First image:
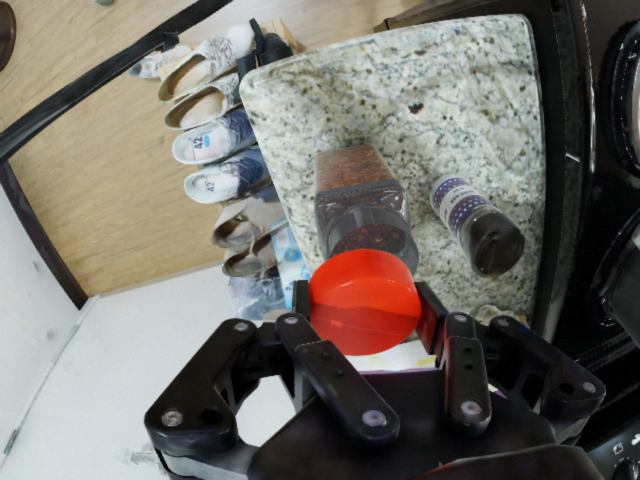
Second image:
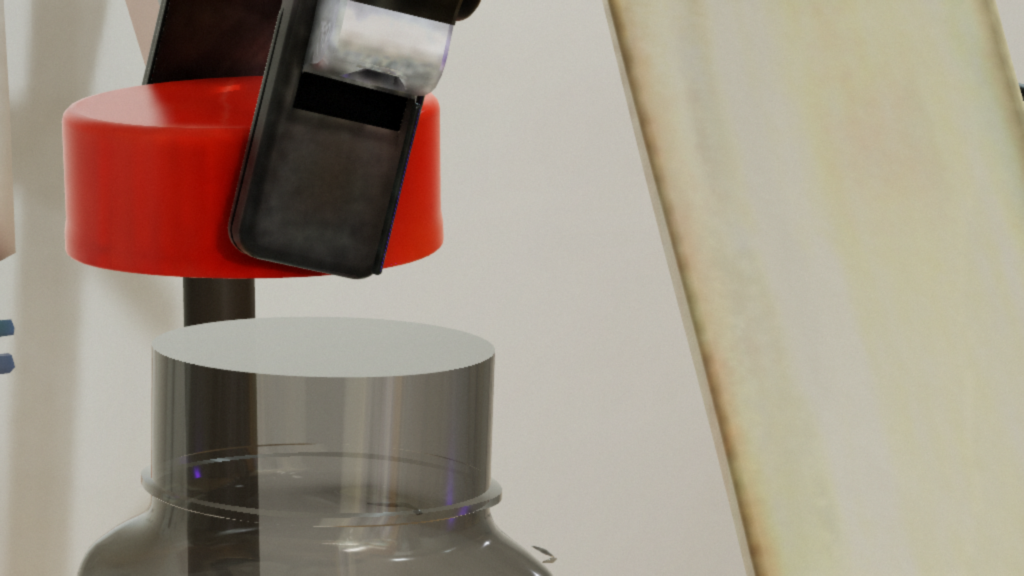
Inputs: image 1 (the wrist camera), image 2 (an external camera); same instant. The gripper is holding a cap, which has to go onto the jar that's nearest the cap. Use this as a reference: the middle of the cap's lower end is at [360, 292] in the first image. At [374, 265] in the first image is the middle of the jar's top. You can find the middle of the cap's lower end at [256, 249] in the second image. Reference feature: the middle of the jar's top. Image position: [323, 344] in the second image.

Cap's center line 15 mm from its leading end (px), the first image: [363, 312]
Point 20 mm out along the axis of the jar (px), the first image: [380, 288]
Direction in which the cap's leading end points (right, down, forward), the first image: [-0.03, -0.56, 0.83]
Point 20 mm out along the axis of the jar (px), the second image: [325, 209]
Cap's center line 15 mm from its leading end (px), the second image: [251, 148]
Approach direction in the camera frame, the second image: [-0.02, 0.99, 0.15]
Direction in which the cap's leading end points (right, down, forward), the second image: [0.03, 0.98, 0.19]
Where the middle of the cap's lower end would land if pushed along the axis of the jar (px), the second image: [255, 337]
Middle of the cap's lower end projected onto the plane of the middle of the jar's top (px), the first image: [357, 276]
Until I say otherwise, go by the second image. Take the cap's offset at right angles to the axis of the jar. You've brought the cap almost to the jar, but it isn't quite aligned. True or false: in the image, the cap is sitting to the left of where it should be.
True
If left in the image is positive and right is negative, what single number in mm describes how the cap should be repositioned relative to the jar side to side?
-10.1 mm
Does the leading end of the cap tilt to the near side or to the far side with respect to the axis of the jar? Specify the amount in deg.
Far side, 2°
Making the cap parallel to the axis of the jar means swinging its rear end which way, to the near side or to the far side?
Far side
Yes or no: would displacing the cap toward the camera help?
Yes
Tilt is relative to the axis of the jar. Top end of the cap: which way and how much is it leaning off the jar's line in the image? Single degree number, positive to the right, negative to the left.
-3°
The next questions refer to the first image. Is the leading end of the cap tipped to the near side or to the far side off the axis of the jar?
Near side
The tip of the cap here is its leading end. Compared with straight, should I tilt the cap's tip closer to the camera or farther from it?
Farther from the camera.
